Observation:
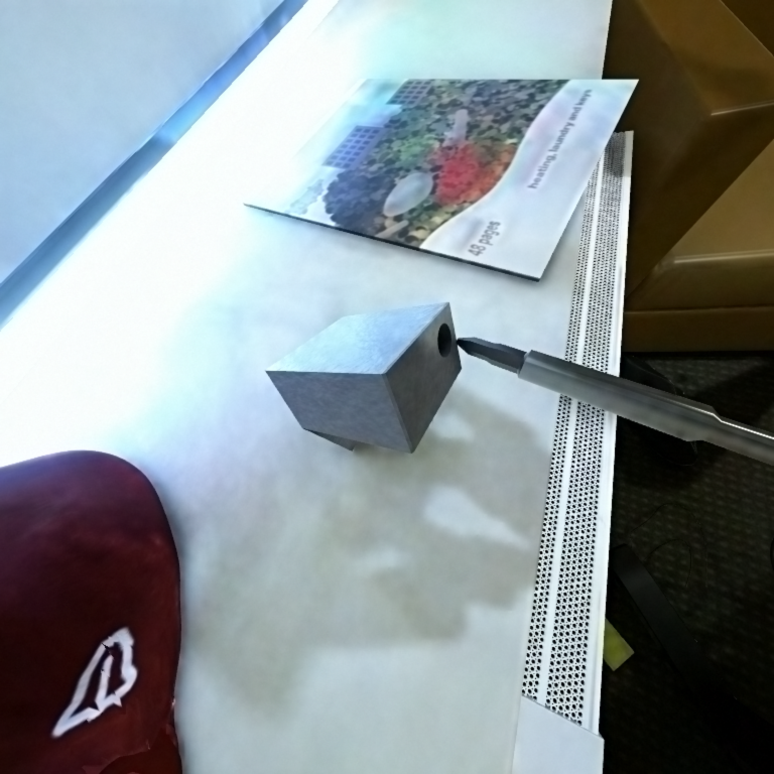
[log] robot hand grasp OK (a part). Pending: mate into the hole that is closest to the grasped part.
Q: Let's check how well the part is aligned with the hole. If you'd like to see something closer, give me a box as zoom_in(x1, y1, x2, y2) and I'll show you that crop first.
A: zoom_in(400, 270, 550, 420)
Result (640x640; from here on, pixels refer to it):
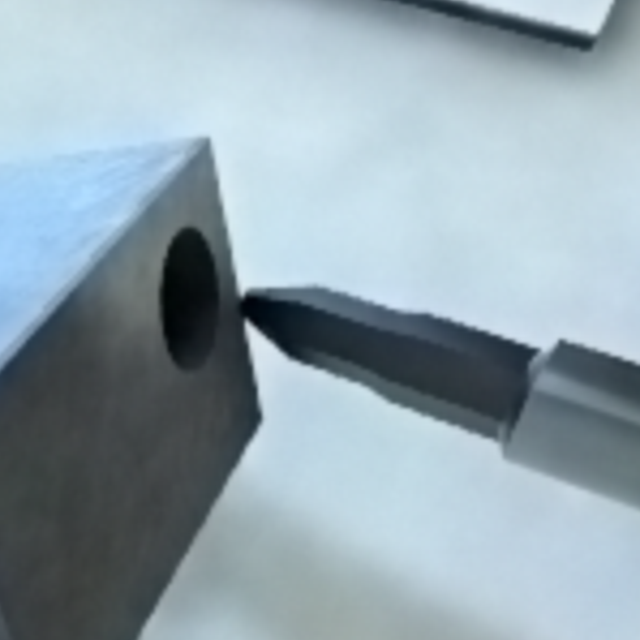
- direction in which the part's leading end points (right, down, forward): [-0.79, -0.40, 0.47]
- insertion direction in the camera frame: [-0.81, -0.05, 0.58]

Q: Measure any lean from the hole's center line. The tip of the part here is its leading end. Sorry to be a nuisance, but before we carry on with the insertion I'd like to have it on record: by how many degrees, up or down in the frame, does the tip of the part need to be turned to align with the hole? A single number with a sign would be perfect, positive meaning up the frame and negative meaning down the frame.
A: -21°

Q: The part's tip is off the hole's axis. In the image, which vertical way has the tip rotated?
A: Up

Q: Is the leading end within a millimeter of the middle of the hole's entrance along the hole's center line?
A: yes
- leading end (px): [243, 301]
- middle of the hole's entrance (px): [191, 301]
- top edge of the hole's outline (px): [190, 226]

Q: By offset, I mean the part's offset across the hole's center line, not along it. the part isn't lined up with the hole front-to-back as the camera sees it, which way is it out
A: back, away from the camera
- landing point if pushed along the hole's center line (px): [239, 301]
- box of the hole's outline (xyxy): [160, 226, 218, 374]
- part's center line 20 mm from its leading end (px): [507, 392]
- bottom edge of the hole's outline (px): [192, 374]
